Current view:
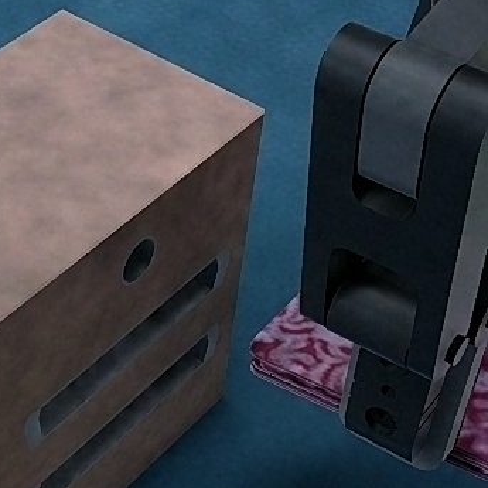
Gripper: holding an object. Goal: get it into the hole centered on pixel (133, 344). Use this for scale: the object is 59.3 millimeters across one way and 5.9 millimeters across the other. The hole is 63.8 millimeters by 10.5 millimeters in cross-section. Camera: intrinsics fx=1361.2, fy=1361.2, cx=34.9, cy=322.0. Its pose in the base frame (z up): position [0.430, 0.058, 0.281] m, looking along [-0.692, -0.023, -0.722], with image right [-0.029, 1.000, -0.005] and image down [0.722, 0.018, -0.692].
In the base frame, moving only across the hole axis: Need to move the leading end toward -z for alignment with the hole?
Yes
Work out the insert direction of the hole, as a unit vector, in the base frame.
[-0.65, -0.76, 0.00]
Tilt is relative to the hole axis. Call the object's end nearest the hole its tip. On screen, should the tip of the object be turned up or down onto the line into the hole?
up
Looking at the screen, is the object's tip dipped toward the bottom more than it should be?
Yes
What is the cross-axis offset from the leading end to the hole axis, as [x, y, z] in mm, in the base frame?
[24.0, -20.3, -11.1]
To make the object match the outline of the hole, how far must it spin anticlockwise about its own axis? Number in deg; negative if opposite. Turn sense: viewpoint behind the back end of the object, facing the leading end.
1
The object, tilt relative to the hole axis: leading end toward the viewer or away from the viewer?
Away
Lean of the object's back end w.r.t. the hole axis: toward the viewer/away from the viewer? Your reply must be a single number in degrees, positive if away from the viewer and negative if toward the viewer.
-3
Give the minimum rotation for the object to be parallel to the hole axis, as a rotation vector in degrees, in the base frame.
[-5, 4, -3]
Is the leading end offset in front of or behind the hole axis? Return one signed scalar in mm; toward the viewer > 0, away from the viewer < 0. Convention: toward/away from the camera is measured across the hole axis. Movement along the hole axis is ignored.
-12
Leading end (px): [311, 288]
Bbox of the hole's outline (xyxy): [38, 263, 217, 431]
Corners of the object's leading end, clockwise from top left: [373, 215], [371, 235], [244, 367], [245, 347]
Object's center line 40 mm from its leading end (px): [480, 356]
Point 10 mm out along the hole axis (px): [168, 366]
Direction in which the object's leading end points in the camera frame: [-0.78, -0.37, 0.51]
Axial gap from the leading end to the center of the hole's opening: 25 mm
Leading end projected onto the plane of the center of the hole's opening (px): [220, 237]
